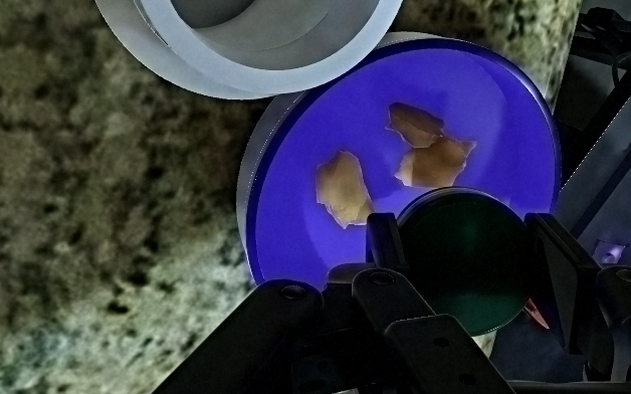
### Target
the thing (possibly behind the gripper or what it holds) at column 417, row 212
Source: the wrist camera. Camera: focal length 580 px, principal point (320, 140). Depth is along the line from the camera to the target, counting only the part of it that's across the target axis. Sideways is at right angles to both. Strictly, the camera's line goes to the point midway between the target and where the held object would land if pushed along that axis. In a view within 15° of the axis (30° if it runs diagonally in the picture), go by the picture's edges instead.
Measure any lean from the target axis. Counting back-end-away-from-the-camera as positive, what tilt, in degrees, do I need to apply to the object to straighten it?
24.3 degrees

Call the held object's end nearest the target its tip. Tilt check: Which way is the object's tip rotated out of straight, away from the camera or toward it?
The tip is rotated 24.3° away from the camera.

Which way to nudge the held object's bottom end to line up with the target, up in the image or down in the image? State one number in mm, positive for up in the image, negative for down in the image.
+2

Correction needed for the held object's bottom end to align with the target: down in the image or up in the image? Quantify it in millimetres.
2 mm up

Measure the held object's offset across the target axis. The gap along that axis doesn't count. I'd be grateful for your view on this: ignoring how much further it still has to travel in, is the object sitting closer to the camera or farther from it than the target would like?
closer
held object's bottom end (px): (454, 253)
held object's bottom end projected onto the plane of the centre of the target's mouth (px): (412, 214)
